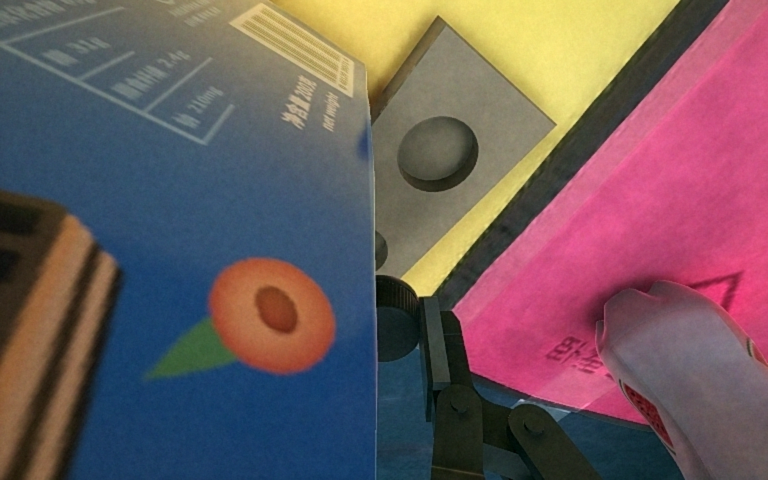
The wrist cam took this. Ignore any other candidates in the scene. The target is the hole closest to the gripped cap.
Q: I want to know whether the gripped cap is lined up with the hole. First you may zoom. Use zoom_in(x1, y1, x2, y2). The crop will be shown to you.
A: zoom_in(260, 170, 460, 370)
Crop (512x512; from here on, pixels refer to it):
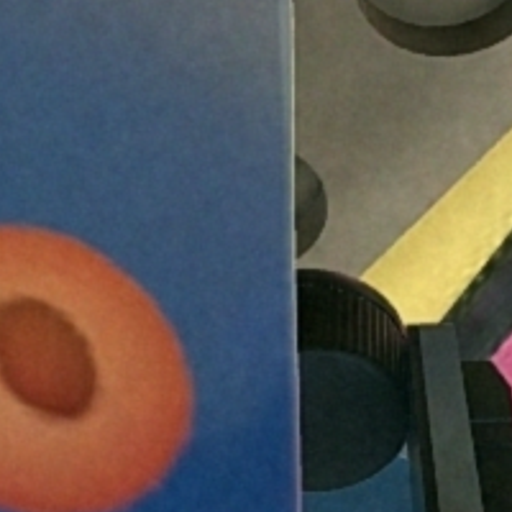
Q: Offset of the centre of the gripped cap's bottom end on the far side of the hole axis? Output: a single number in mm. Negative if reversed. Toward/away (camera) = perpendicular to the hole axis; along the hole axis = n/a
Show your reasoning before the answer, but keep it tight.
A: Leading end at (309, 344), hole at (238, 210)
Gap along the axis ≈ 33.1 mm
Pushed straight in, it lands at (301, 209)
Its miss has a component of 0.8 px to the far side
Scale that way ≈ 4.26 px/mm
Offset = 0.8 / 4.26 = 0.2 mm
So: 0.2
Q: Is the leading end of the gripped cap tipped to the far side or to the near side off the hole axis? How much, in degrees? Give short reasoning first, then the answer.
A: Leading end at (309, 344)
10 mm back along its center line: (308, 389)
If it were straight, that would be at (313, 394)
The difference has a component of 4.3 px to the near side
At about 4.5 px/mm, that's 4.3 / 4.5 = 1.0 mm
Its tail end leans asin(1.0 / 10) = 6° that way, so its leading end points to the far side
So: 6° to the far side
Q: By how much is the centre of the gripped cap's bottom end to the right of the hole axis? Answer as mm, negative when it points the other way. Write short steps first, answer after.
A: Leading end at (309, 344), hole at (238, 210)
Gap along the axis ≈ 33.1 mm
Pushed straight in, it lands at (301, 209)
Its miss has a component of 62.3 px right
Scale that way ≈ 5.51 px/mm
Offset = 62.3 / 5.51 = 11.3 mm
So: 11.3
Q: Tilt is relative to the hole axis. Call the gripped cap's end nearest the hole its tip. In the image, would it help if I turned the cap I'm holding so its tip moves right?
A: No
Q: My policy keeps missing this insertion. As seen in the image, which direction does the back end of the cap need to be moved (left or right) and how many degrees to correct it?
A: Right, 4 degrees
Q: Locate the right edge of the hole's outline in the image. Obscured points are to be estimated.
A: (327, 208)
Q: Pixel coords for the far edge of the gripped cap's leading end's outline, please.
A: (309, 414)
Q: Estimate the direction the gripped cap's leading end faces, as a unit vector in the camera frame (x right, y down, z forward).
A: [0.02, -0.53, 0.85]
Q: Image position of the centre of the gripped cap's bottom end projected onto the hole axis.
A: (236, 345)
